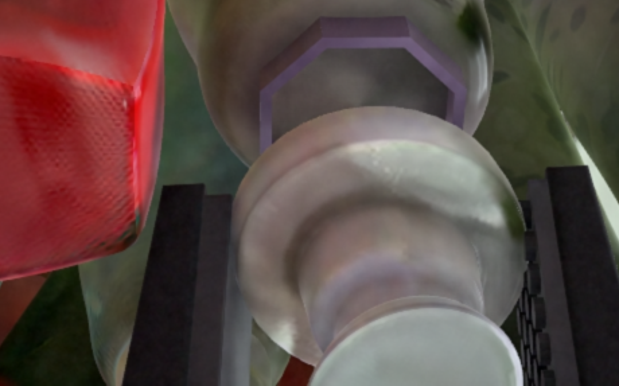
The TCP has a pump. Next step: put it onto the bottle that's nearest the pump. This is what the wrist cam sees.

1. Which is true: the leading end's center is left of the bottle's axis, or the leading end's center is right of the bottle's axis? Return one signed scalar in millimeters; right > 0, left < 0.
-1

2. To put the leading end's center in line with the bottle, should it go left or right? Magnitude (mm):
right, 1 mm

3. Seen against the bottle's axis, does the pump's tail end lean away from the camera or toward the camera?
toward

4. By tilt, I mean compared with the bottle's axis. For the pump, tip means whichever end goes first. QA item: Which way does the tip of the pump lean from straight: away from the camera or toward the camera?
The tip leans 2° away from the camera.

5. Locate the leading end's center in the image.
(372, 225)

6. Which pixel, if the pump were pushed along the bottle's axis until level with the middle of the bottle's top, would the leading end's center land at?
(360, 138)

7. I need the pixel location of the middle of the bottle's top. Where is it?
(363, 126)

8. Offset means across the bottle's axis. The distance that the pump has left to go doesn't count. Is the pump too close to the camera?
No.

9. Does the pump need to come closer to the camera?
Yes.

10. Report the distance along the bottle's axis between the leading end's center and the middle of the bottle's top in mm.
17 mm

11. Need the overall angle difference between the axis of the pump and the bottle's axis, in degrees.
2°
